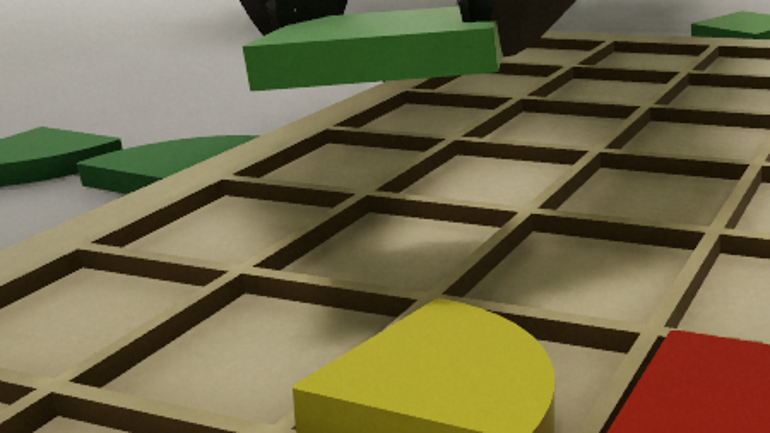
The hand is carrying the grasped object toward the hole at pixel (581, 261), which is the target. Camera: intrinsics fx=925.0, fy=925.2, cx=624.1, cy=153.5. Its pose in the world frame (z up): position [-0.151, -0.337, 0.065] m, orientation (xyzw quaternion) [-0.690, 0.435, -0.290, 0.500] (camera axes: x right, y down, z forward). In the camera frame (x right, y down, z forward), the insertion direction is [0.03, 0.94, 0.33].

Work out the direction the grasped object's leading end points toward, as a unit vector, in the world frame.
[-0.05, -0.06, -1.00]

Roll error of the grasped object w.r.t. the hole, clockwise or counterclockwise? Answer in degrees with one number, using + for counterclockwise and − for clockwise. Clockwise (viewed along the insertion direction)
24

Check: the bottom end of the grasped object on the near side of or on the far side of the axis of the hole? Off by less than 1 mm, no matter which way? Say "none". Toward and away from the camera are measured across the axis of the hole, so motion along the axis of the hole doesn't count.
Near side

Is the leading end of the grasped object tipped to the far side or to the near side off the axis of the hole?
Near side

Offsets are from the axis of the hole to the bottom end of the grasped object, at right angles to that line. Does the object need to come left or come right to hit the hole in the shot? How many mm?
Right, 21.7 mm

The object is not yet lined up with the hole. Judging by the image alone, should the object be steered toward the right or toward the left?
Toward the right

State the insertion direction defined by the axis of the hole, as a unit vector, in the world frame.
[0.00, 0.00, -1.00]

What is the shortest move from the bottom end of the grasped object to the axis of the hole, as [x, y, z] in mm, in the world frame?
[15.4, -15.6, 0.0]

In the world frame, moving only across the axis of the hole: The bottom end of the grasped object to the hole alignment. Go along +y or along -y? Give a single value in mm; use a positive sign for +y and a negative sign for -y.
-15.6

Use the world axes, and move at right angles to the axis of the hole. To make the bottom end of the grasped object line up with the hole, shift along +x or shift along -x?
+x

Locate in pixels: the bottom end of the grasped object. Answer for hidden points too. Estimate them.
(393, 62)

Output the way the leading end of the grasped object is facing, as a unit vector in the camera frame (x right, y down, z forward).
[0.06, 0.96, 0.26]

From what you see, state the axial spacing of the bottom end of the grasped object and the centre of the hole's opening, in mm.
30.6 mm

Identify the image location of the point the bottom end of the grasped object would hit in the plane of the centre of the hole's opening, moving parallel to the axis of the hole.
(420, 288)
